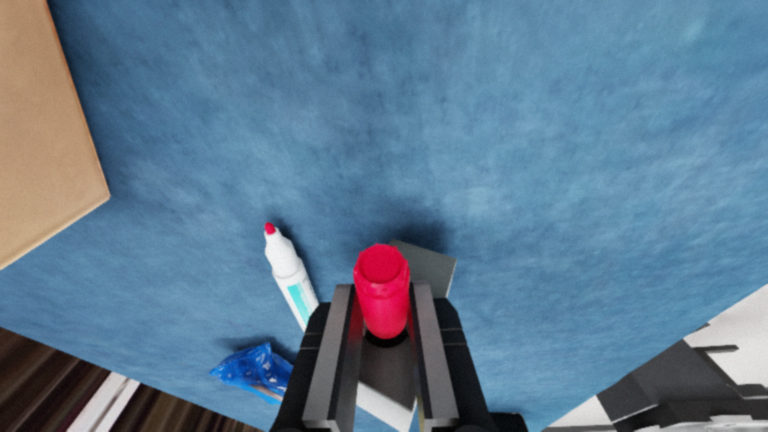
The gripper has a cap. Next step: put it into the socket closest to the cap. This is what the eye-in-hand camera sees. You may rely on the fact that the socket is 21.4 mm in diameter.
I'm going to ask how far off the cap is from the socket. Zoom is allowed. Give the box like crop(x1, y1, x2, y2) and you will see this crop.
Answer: crop(260, 180, 470, 390)
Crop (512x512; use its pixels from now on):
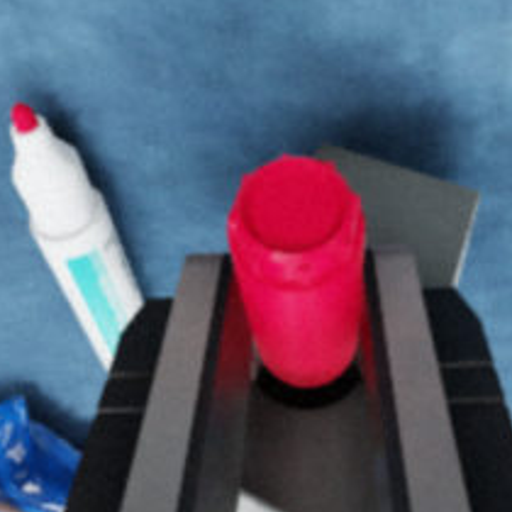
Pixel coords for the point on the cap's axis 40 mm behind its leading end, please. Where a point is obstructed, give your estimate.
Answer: [295, 219]
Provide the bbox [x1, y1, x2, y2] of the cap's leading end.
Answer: [256, 283, 357, 388]
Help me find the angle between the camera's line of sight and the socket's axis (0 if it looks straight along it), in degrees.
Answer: 26.4°
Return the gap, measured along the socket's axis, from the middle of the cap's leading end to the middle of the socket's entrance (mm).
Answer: 3 mm
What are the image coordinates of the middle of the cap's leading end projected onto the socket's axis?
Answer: [306, 335]
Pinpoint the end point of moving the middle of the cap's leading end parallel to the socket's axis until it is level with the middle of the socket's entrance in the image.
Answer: [307, 340]
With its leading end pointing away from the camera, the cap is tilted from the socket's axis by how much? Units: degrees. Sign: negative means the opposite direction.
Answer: 9.7
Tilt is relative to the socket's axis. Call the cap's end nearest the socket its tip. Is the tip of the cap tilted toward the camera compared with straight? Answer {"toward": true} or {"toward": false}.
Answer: {"toward": false}
